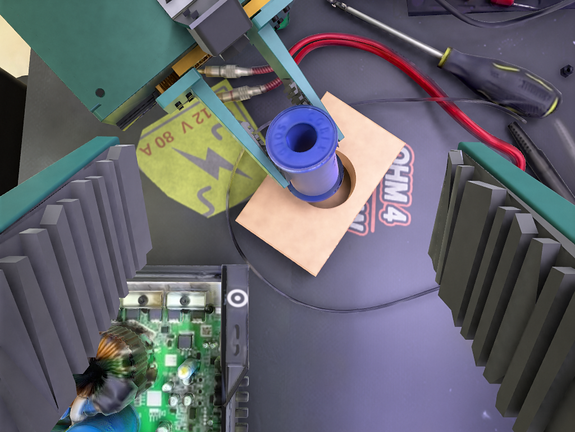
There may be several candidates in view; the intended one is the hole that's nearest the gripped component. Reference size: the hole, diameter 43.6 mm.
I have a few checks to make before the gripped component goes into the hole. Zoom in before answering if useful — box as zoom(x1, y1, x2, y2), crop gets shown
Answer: zoom(230, 130, 390, 290)
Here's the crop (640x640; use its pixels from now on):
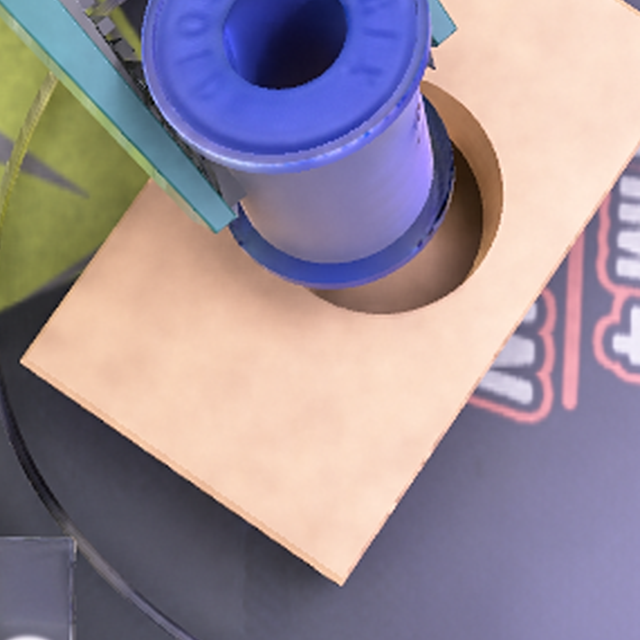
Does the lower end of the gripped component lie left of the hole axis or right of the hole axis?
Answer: left
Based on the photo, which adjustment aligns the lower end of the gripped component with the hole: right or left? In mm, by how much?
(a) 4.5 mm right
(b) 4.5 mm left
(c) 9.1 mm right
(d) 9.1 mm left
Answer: c
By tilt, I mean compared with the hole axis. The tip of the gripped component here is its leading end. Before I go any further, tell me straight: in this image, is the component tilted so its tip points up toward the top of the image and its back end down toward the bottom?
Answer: No
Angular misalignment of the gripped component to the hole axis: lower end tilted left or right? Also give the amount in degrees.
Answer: right, 11 deg
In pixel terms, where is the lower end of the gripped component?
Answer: (335, 176)
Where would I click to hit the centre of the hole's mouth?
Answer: (380, 191)
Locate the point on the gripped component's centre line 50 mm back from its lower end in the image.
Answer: (289, 40)
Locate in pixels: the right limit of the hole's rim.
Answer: (503, 191)
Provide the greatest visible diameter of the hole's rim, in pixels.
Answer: 245 px
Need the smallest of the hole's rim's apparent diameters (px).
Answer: 240 px
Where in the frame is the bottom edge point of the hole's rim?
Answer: (381, 314)
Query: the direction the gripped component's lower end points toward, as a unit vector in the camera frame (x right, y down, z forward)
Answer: [0.19, 0.27, 0.94]
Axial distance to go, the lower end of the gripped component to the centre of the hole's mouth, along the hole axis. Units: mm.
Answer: Unclear when looking along the axis: probably 2 to 31 mm. A look from the side would help.
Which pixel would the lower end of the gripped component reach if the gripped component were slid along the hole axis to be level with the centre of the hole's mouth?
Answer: (329, 196)
